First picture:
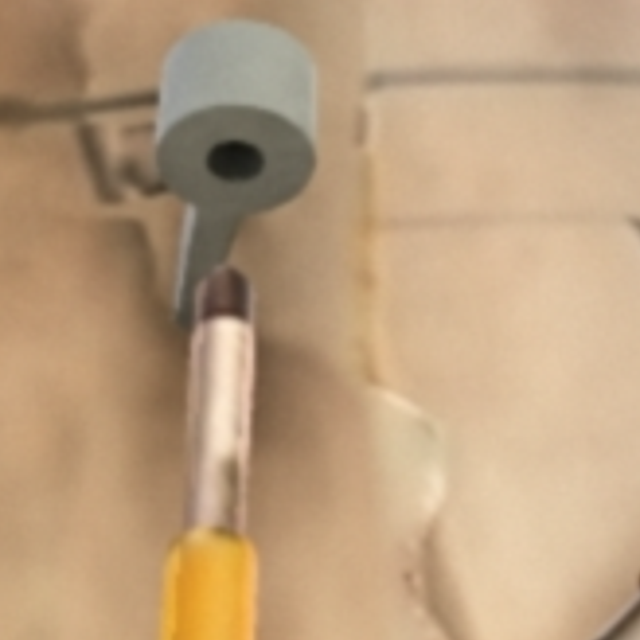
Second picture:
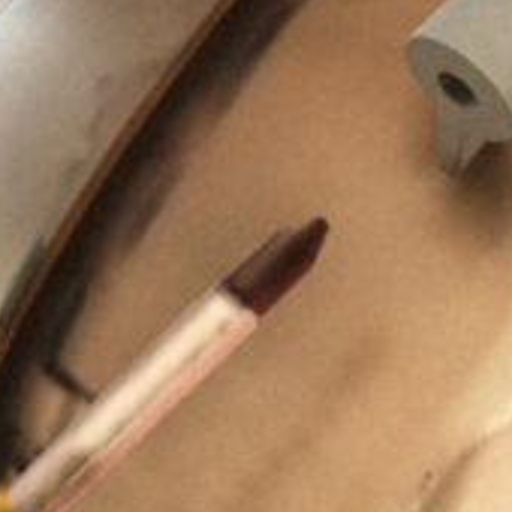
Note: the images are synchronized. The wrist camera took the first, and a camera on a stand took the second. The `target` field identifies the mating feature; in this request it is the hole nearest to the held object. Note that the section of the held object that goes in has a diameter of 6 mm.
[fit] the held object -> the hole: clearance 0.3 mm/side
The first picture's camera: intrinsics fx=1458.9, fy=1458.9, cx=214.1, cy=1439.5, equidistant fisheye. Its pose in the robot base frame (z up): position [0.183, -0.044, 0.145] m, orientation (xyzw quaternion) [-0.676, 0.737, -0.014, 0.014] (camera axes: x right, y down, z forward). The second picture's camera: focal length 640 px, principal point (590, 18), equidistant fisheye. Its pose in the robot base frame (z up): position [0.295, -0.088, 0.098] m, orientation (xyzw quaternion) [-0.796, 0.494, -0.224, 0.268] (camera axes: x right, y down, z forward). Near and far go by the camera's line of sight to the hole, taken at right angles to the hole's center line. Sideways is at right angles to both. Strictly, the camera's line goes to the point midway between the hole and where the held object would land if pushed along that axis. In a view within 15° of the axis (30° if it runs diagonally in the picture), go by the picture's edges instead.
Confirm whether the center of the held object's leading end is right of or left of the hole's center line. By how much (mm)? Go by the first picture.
0.3 mm left
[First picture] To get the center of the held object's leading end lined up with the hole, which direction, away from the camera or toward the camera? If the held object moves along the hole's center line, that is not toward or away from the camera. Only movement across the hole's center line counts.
Away
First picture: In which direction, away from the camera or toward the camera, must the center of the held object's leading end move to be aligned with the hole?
Away
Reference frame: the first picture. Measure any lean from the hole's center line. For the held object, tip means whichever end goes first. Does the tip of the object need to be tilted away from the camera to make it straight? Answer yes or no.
no
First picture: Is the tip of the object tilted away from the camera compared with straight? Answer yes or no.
yes
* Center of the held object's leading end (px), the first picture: (226, 270)
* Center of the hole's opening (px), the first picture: (235, 161)
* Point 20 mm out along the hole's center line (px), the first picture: (230, 264)
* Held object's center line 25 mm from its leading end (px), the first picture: (219, 401)
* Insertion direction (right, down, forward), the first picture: [0.03, -1.00, 0.04]
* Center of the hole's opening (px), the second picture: (457, 91)
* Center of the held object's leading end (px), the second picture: (323, 222)
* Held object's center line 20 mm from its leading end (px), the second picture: (195, 343)
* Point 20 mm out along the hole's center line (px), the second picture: (353, 207)
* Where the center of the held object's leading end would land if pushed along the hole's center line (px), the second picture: (454, 79)
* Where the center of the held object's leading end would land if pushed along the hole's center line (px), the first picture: (233, 145)
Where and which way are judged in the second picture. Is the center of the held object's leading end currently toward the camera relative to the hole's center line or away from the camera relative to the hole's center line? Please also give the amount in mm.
2.2 mm toward
